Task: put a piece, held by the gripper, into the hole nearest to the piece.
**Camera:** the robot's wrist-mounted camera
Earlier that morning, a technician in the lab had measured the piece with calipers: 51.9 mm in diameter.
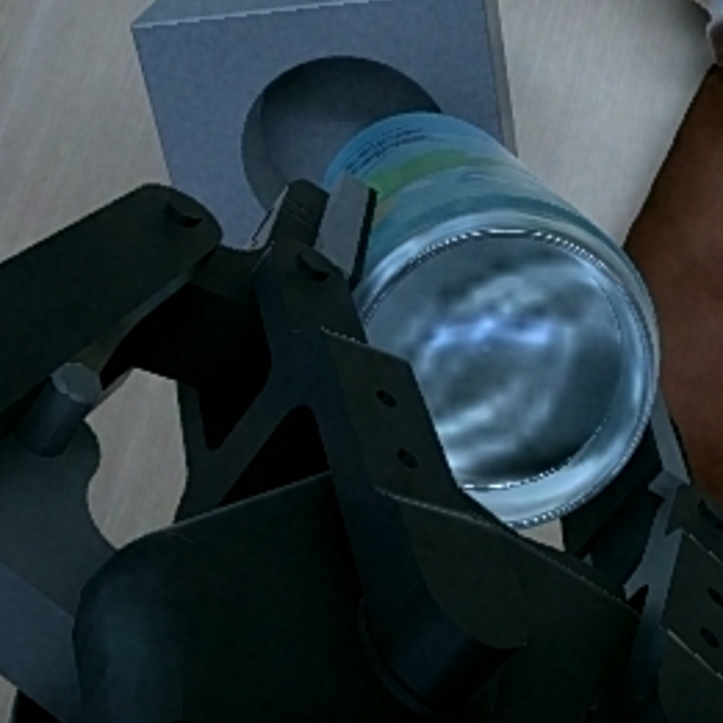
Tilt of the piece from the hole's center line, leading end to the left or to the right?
Left
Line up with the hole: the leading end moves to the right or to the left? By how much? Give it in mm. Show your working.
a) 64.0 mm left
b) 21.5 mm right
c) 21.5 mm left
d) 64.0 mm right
Leading end at (420, 214), hole at (348, 158)
Gap along the axis ≈ 17.4 mm
Pushed straight in, it lands at (426, 183)
Its miss has a component of 82.6 px to the right
Scale that way ≈ 3.85 px/mm
Offset = 82.6 / 3.85 = 21.5 mm
Answer: c
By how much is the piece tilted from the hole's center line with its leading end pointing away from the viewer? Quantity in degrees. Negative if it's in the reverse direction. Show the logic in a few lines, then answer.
Leading end at (420, 214)
50 mm back along its center line: (444, 263)
If it were straight, that would be at (397, 325)
The difference has a component of 64.5 px toward the viewer
At about 4.19 px/mm, that's 64.5 / 4.19 = 15.4 mm
Its rear end leans asin(15.4 / 50) = 18° that way, so its leading end points away from the viewer
Answer: 18
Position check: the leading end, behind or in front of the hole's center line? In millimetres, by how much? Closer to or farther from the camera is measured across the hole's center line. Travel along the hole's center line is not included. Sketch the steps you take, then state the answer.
Leading end at (420, 214), hole at (348, 158)
Gap along the axis ≈ 17.4 mm
Pushed straight in, it lands at (426, 183)
Its miss has a component of 3.5 px away from the viewer
Scale that way ≈ 3.45 px/mm
Offset = 3.5 / 3.45 = 1.0 mm
Answer: Behind, 1.0 mm
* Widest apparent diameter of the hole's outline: 217 px
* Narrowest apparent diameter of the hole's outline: 193 px
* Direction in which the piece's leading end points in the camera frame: [-0.13, -0.13, 0.98]
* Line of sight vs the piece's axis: 13 degrees
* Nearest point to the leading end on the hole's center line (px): (337, 187)
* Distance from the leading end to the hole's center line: 21.5 mm
